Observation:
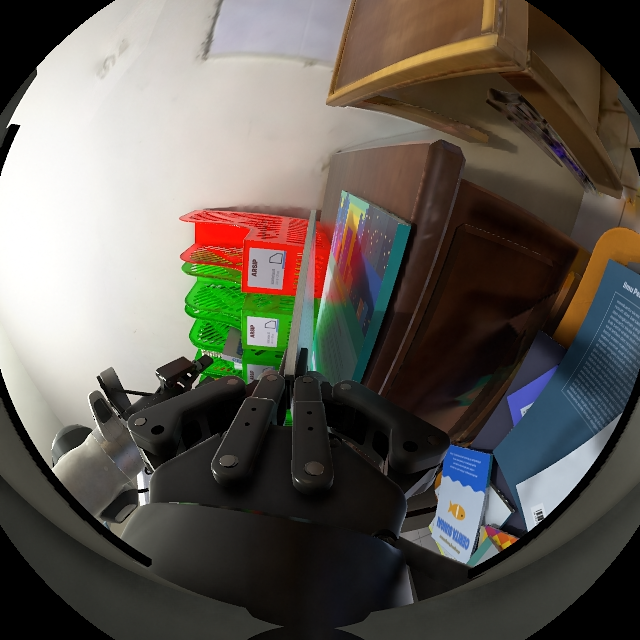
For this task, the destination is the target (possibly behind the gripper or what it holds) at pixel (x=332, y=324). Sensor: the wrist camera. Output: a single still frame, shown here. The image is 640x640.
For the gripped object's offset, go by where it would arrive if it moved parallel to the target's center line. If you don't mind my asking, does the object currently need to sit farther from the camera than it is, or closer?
farther
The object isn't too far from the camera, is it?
No, it isn't.
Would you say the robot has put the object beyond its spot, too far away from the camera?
No
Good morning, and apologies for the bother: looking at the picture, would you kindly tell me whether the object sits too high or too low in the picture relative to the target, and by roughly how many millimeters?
Too low, by 27.1 mm
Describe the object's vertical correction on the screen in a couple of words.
Move it up
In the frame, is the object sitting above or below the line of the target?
Below
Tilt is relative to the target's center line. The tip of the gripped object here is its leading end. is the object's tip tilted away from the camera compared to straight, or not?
no
